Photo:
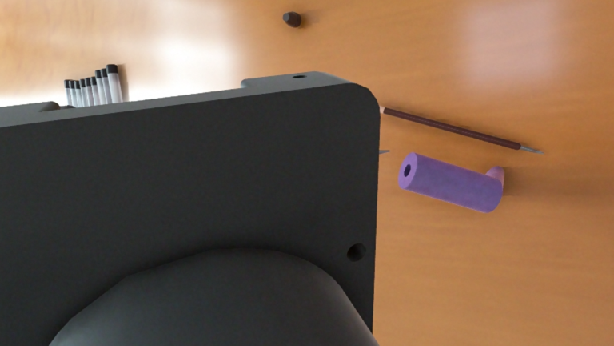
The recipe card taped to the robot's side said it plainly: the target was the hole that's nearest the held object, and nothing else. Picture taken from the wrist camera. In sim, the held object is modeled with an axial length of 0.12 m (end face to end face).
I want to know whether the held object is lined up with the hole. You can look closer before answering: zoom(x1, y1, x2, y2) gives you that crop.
zoom(360, 100, 460, 200)
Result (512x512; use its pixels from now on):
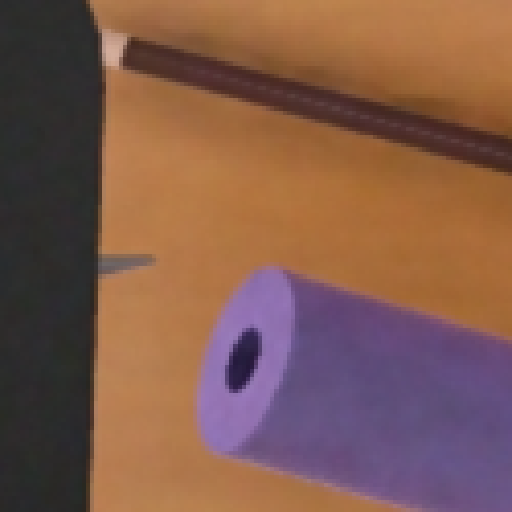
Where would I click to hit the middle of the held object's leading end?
(157,259)
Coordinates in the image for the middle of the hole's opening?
(243,360)
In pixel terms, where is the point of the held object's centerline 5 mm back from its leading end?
(105,265)
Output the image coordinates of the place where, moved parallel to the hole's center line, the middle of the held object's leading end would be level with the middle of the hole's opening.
(231,281)
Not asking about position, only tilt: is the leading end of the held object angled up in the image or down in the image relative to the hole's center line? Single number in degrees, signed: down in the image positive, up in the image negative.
-22
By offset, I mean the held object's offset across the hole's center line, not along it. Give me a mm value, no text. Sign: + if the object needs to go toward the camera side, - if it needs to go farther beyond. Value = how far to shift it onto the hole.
8.0
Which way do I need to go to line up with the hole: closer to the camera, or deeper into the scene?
Closer to the camera.
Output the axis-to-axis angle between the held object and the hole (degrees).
23
